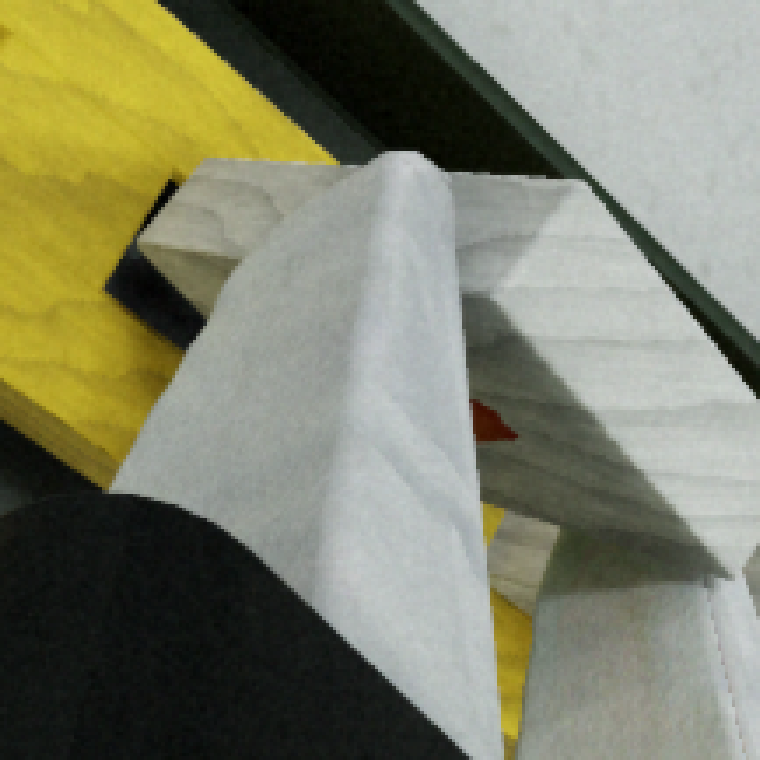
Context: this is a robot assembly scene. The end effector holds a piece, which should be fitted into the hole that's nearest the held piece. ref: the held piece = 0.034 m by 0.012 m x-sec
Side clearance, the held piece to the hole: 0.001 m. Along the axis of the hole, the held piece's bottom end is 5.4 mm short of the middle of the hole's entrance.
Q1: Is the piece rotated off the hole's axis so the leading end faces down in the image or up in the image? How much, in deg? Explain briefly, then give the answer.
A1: Leading end at [276, 311]
50 mm back along its center line: [610, 378]
If it were straight, that would be at [636, 332]
The difference has a component of 47.9 px down in the image
At about 12.99 px/mm, that's 47.9 / 12.99 = 3.7 mm
Its back end leans asin(3.7 / 50) = 4° that way, so its leading end points up in the image
Answer: 4 degrees up
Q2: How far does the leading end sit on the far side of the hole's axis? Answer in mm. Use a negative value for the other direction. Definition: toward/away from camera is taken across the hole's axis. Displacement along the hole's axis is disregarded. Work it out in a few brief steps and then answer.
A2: Leading end at [276, 311], hole at [264, 330]
Gap along the axis ≈ 5.4 mm
Pushed straight in, it lands at [247, 309]
Its miss has a component of 17.9 px toward the camera
Scale that way ≈ 8.1 px/mm
Offset = 17.9 / 8.1 = 2.2 mm
Answer: -2.2
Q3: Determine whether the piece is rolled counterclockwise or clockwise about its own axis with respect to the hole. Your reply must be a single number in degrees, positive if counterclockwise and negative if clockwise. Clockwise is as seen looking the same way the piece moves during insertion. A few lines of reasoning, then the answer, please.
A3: Across its leading end, its midline runs from [240, 356] to [312, 266]
Matched to the hole, that would run from [245, 361] to [307, 262]
So it's rolled about 7° clockwise
Answer: -7
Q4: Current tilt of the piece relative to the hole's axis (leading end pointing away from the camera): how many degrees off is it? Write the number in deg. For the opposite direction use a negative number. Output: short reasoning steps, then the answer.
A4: Leading end at [276, 311]
50 mm back along its center line: [610, 378]
If it were straight, that would be at [636, 332]
The difference has a component of 21.4 px toward the camera
At about 9.33 px/mm, that's 21.4 / 9.33 = 2.3 mm
Its back end leans asin(2.3 / 50) = 3° that way, so its leading end points away from the camera
Answer: 3
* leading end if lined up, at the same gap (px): [293, 332]
